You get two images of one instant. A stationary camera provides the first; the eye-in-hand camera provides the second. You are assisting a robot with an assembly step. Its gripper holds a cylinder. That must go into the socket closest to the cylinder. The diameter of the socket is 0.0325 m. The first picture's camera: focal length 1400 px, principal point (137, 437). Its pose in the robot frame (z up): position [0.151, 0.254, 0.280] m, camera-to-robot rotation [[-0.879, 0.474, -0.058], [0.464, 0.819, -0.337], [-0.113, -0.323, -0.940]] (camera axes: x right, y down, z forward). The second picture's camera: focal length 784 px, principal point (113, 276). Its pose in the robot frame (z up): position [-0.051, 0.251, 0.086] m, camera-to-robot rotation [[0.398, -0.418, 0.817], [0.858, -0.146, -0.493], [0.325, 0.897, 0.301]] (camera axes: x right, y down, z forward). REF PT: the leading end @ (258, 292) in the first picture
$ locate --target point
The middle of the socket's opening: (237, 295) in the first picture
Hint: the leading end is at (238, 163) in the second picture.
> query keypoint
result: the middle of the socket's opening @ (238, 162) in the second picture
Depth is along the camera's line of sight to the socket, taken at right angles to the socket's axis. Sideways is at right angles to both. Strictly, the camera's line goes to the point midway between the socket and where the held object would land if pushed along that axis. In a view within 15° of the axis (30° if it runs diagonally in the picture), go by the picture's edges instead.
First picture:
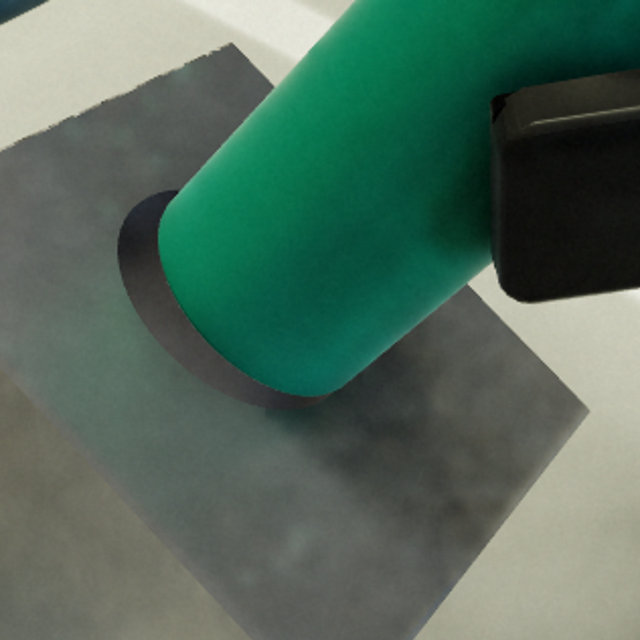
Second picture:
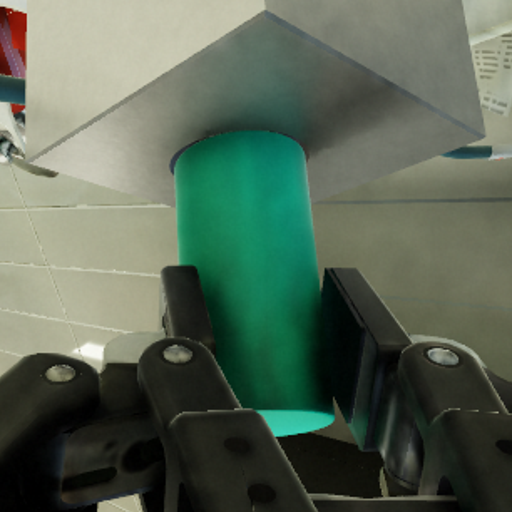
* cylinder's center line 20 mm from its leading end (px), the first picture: (367, 188)
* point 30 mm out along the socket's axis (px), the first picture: (388, 123)
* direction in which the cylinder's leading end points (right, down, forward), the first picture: [-0.55, 0.51, 0.67]
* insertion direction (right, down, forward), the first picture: [-0.48, 0.53, 0.70]
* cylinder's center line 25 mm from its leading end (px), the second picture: (247, 262)
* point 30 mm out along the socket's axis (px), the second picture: (248, 284)
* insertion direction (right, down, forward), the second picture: [-0.02, -0.96, 0.29]
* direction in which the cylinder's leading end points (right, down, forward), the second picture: [-0.02, -0.93, 0.37]
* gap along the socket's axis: 1.3 mm
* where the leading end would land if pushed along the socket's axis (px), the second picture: (238, 158)
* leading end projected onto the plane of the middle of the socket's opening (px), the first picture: (252, 298)
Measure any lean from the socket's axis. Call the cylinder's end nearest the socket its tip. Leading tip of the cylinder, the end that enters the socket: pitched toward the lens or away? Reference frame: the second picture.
Away
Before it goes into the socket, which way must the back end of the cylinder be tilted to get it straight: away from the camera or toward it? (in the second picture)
The back end must be tilted 4.5° away from the camera.
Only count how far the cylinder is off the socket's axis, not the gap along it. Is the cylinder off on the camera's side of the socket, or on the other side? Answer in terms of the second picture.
the camera's side
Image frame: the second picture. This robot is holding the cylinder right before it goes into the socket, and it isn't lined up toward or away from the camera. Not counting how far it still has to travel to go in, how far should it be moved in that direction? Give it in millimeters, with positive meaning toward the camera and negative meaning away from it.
-2.3 mm
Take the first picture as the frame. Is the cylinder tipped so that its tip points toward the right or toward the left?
Its tip points toward the left.
